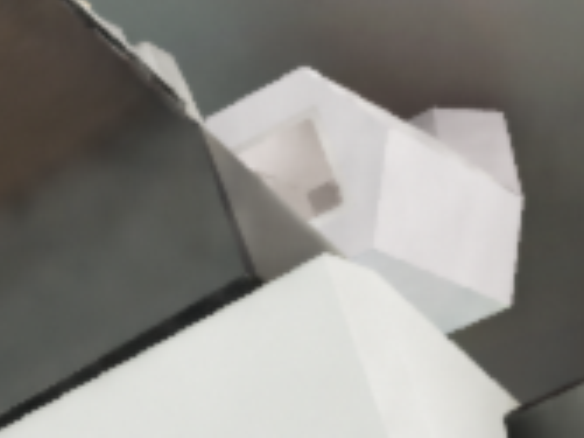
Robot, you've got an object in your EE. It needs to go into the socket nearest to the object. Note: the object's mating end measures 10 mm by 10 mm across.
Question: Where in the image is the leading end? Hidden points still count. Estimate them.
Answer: [165, 128]
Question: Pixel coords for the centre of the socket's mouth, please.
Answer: [285, 180]
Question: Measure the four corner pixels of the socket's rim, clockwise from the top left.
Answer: [229, 159], [310, 116], [345, 202], [260, 244]
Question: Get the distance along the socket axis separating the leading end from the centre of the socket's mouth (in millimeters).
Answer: 33
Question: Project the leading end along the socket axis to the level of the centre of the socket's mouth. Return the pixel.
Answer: [315, 195]
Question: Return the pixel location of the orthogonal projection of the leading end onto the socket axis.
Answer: [135, 113]
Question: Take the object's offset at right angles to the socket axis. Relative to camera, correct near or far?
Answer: Far
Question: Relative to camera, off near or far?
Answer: Near
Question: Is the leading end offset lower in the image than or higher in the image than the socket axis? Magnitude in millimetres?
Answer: 0 mm
